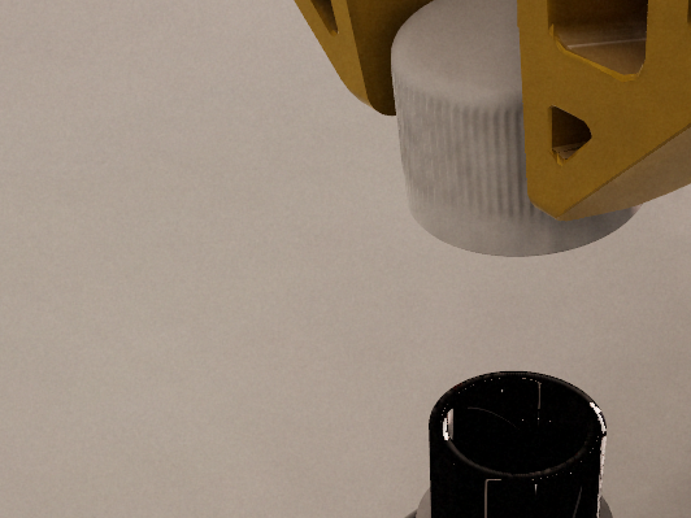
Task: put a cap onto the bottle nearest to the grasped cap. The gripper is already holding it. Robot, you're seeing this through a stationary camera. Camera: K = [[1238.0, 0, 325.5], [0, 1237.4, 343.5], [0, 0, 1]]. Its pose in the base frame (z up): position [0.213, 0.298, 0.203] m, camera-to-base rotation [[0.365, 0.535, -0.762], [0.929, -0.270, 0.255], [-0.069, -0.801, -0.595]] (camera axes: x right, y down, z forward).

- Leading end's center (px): [525, 185]
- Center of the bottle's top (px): [516, 424]
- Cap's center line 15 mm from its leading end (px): [519, 67]
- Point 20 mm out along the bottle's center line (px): [520, 300]
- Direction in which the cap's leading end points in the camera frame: [0.14, 0.76, 0.64]
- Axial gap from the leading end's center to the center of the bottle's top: 36.3 mm
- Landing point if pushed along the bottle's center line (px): [518, 426]

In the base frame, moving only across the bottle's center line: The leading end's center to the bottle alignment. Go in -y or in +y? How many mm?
+y, 0.1 mm

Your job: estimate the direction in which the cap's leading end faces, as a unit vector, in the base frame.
[-0.03, 0.09, -1.00]

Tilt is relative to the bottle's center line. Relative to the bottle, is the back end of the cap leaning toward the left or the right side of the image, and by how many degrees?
Toward the left side, 3.7 degrees

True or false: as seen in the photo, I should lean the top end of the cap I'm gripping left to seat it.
False

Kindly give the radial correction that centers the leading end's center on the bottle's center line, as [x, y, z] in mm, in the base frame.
[-0.4, 0.1, 0.0]

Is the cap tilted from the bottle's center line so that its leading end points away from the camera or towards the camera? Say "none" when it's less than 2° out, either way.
Away

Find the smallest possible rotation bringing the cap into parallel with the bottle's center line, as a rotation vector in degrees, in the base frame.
[-5, -2, 0]
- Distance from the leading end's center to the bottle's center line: 0.4 mm
